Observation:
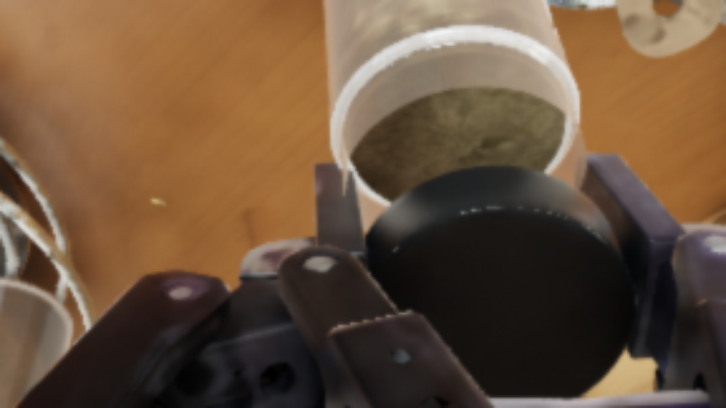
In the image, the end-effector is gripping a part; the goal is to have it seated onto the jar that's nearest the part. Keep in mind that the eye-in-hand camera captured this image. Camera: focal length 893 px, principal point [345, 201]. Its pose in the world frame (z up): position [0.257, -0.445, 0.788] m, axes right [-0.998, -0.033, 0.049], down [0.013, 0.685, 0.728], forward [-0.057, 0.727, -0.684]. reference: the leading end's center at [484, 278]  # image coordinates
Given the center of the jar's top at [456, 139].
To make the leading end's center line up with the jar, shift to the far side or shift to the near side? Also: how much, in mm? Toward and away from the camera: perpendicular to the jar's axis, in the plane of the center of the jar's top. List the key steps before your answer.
Leading end at [484, 278], jar at [456, 139]
Gap along the axis ≈ 18.4 mm
Pushed straight on, it lands at [469, 200]
Its miss has a component of 61.6 px to the far side
Scale that way ≈ 3.91 px/mm
Offset = 61.6 / 3.91 = 15.8 mm
=> 15.8 mm to the near side

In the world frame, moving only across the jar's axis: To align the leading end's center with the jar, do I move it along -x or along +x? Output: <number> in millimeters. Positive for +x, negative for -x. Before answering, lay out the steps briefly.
Move right ≈ -0.2 mm, along [-0.97, -0.26, 0.00]
Move to the far side ≈ -15.7 mm, along [-0.26, 0.97, 0.00]
x: -0.2 × -0.97 + -15.7 × -0.26 = 4.3 mm
=> 4.3

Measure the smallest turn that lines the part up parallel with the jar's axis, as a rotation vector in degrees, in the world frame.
[-15, -3, 0]

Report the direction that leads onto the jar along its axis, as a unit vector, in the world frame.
[0.00, 0.00, -1.00]

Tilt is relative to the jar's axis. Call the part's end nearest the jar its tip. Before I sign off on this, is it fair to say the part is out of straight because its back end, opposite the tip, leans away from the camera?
No

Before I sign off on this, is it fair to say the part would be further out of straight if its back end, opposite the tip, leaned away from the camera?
No

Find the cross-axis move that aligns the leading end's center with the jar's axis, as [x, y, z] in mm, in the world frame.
[4.3, -15.1, 0.0]

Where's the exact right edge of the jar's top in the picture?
[566, 117]

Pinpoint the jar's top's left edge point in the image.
[350, 161]

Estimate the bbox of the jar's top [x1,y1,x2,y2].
[348, 52, 565, 213]

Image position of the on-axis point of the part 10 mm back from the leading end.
[493, 316]

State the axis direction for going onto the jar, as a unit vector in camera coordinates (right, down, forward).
[-0.05, -0.73, 0.68]

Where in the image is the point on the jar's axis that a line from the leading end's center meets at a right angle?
[472, 219]

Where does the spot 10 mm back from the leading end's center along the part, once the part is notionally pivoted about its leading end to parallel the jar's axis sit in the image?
[494, 327]
